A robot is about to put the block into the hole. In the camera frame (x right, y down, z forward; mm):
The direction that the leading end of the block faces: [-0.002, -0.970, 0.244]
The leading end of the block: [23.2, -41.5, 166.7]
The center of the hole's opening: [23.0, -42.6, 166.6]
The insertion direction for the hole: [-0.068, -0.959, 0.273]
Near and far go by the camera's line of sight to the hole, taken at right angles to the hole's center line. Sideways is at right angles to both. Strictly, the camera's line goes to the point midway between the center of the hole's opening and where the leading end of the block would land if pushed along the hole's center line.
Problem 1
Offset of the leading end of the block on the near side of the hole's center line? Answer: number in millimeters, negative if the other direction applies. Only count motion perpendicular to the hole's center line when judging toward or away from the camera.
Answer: -0.4

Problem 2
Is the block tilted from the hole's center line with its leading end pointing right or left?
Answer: right

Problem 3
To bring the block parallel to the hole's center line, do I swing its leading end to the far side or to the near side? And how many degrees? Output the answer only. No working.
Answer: 1° to the far side
